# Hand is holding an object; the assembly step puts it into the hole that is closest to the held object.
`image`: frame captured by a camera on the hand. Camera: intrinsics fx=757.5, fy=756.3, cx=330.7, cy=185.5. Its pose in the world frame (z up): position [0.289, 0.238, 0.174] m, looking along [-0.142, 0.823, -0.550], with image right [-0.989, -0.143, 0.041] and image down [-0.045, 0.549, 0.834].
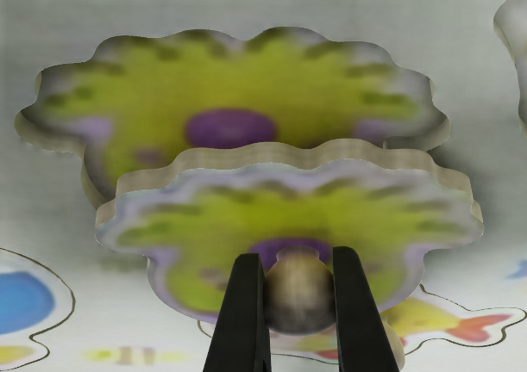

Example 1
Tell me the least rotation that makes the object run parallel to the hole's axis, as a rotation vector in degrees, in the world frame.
[0, 1, 0]

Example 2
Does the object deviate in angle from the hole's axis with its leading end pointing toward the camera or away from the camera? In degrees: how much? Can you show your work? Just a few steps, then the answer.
Leading end at (291, 236)
10 mm back along its center line: (293, 292)
If it were straight, that would be at (292, 292)
The difference has a component of 0.0 px toward the camera
At about 2.79 px/mm, that's 0.0 / 2.79 = 0.0 mm
Its tail end leans asin(0.0 / 10) = 0° that way
=> 0°

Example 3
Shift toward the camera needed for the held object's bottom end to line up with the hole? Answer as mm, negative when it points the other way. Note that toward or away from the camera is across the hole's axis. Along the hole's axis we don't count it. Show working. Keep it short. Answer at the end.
Leading end at (291, 236), hole at (238, 154)
Gap along the axis ≈ 5.4 mm
Pushed straight in, it lands at (291, 208)
Its miss has a component of 53.4 px away from the camera
Scale that way ≈ 3.5 px/mm
Offset = 53.4 / 3.5 = 15.3 mm
=> 15.3

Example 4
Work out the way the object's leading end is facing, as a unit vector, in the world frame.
[0.02, 0.00, -1.00]

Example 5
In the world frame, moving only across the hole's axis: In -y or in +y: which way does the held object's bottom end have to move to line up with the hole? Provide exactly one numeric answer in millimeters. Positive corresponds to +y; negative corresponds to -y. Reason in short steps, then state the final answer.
Move right ≈ -8.4 mm, along [-1.00, -0.07, 0.00]
Move away from the camera ≈ -15.3 mm, along [-0.07, 1.00, 0.00]
y: -8.4 × -0.07 + -15.3 × 1.0 = -14.7 mm
=> -14.7

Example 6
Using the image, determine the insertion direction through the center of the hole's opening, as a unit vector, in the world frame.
[0.00, 0.00, -1.00]

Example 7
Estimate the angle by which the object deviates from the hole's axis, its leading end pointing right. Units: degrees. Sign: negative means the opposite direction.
-1

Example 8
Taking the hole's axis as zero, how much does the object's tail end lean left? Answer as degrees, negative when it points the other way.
-1
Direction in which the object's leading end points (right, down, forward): [-0.06, -0.83, 0.55]
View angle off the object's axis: 60°
